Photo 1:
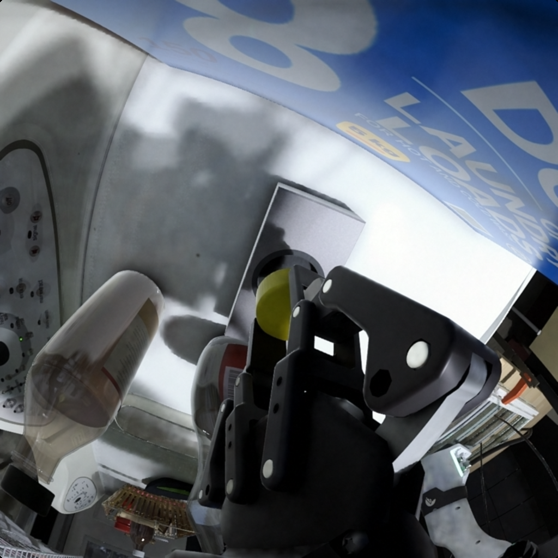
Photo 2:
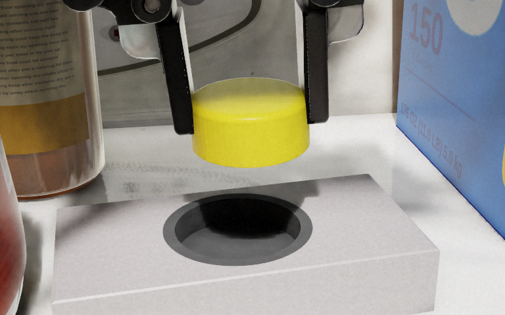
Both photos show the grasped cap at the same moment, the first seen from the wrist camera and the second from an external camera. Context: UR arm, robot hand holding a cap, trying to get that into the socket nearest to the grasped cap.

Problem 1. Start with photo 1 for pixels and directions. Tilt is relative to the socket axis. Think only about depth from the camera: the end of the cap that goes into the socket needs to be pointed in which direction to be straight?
Away from the camera
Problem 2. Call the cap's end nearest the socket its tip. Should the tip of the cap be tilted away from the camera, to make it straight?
Yes
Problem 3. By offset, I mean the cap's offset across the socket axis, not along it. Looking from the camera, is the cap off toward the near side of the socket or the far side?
Near side
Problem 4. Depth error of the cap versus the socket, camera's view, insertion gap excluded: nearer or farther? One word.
nearer
